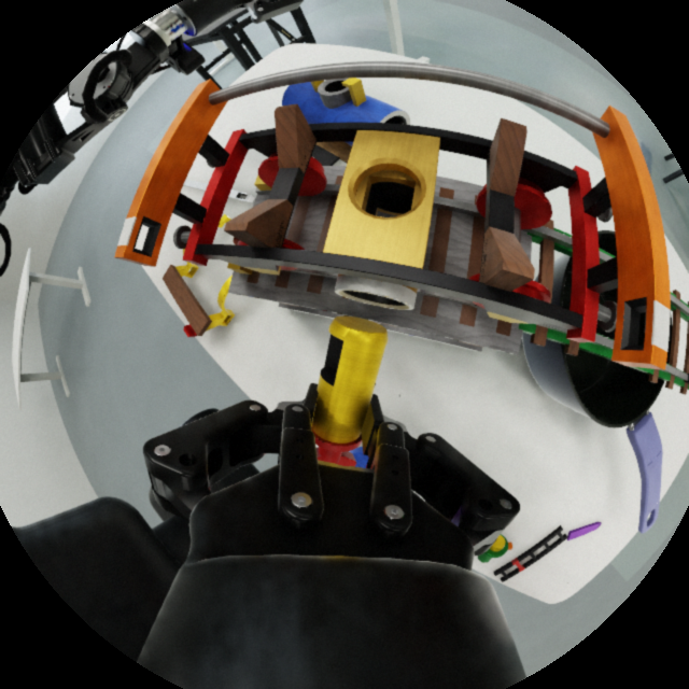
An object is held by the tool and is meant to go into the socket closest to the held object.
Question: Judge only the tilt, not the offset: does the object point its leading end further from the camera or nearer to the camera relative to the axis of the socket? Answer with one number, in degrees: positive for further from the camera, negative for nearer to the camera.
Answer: -15

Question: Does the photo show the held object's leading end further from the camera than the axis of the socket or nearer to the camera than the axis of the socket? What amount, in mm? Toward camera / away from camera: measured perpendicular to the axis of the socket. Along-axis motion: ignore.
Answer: Hard to tell from this view: probably between 1 mm further and 20 mm further. I'd look again from closer, or from another side.

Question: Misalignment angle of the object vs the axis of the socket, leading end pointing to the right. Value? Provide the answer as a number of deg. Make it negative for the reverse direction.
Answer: +1

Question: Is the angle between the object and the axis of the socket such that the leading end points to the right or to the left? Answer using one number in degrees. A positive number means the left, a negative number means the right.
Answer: -1
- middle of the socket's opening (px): (373, 299)
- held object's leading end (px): (360, 323)
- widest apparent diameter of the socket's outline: 69 px
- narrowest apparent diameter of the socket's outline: 9 px
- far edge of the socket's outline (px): (372, 303)
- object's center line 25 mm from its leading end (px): (350, 366)
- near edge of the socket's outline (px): (375, 295)
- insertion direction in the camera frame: [0.21, -0.97, -0.07]
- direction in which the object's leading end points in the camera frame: [0.21, -0.92, -0.32]
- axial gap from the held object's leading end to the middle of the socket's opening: 13 mm
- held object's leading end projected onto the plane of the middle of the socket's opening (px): (366, 299)
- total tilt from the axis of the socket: 15°
